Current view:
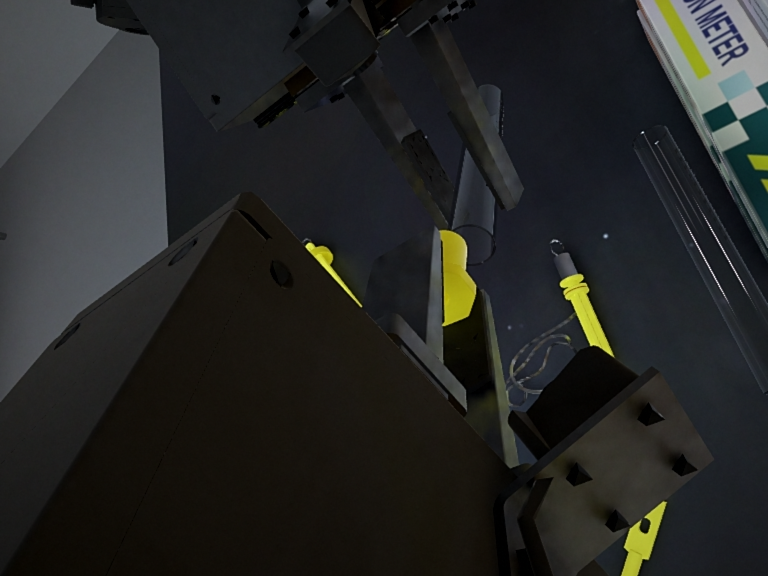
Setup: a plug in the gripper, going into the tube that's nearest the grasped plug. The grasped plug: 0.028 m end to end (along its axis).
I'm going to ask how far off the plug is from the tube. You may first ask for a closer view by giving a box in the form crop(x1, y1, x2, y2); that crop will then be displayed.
crop(340, 150, 520, 330)
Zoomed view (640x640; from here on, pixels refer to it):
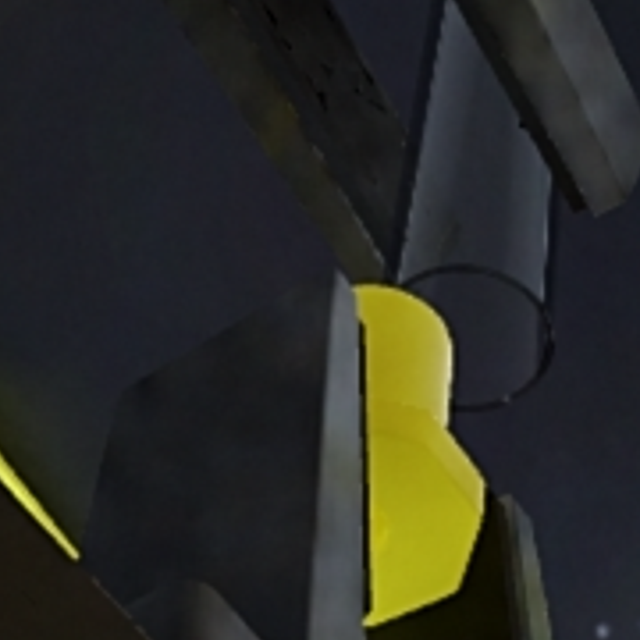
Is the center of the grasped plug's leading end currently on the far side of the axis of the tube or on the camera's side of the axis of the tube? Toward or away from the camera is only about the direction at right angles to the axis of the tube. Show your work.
Leading end at [373, 349], tube at [462, 342]
Gap along the axis ≈ 5.7 mm
Pushed straight in, it lands at [378, 317]
Its miss has a component of 13.7 px towards the camera
Scale that way ≈ 7.86 px/mm
Offset = 13.7 / 7.86 = 1.7 mm
So: camera's side
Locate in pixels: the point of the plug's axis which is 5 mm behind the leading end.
[368, 378]
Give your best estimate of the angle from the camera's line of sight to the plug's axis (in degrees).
36
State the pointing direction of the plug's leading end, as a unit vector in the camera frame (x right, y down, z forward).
[0.17, -0.63, 0.76]
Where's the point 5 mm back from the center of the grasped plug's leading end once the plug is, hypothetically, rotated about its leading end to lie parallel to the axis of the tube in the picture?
[368, 378]
